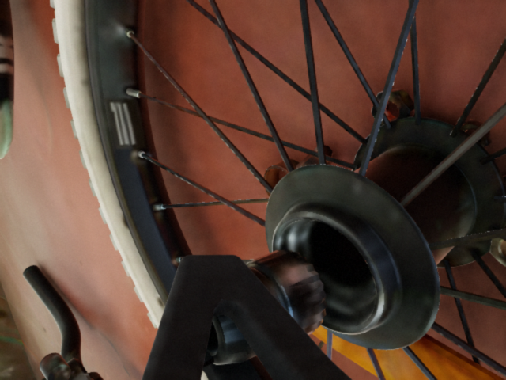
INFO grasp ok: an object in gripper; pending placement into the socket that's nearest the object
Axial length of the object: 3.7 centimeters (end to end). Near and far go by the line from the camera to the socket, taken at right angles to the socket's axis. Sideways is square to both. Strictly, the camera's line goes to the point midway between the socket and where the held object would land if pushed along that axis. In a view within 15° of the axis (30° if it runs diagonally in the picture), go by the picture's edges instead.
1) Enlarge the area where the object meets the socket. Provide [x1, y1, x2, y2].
[140, 80, 440, 380]
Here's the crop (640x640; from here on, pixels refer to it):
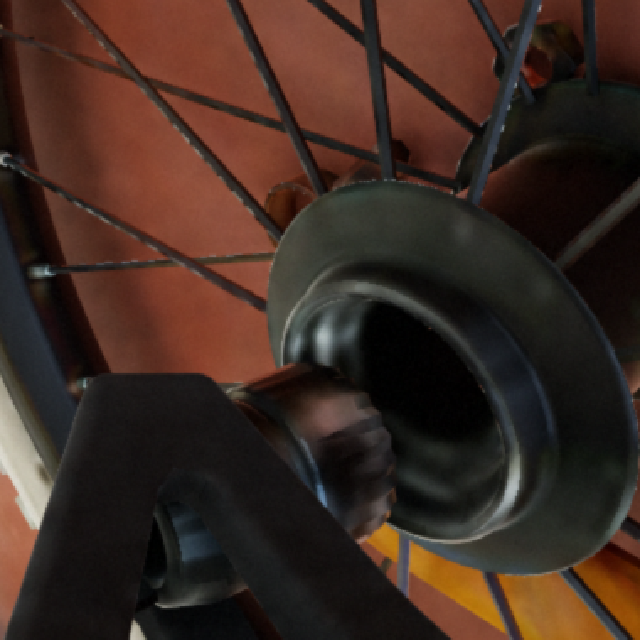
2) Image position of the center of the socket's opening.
[385, 417]
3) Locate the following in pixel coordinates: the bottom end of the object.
[341, 443]
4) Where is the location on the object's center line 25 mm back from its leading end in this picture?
[181, 514]
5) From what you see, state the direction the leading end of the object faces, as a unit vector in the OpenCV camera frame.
[0.80, -0.21, 0.56]
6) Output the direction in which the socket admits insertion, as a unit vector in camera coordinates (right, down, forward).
[0.69, -0.37, 0.62]
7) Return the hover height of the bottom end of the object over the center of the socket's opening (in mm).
6 mm
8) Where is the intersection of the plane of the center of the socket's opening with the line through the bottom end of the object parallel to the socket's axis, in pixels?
[369, 421]
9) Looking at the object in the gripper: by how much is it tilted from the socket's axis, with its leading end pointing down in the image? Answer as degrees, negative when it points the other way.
+12
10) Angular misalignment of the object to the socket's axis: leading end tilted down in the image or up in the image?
down
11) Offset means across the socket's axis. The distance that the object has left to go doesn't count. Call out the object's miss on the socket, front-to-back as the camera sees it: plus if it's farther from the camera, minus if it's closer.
+3 mm
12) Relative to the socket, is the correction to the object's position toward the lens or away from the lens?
Toward the lens
